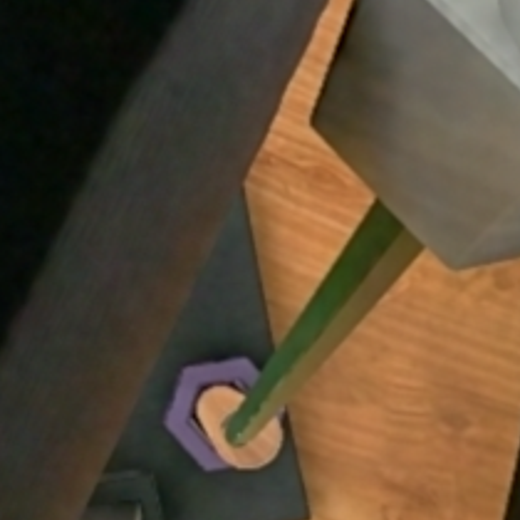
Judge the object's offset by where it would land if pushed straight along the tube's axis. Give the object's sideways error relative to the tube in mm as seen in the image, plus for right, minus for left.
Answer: -2.5 mm
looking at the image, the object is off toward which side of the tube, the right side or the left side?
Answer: the left side
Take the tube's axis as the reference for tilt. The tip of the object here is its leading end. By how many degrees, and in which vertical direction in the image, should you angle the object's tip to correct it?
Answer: 14° up
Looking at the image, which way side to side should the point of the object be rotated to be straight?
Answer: Right
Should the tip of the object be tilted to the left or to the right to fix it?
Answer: The tip should be tilted to the right.
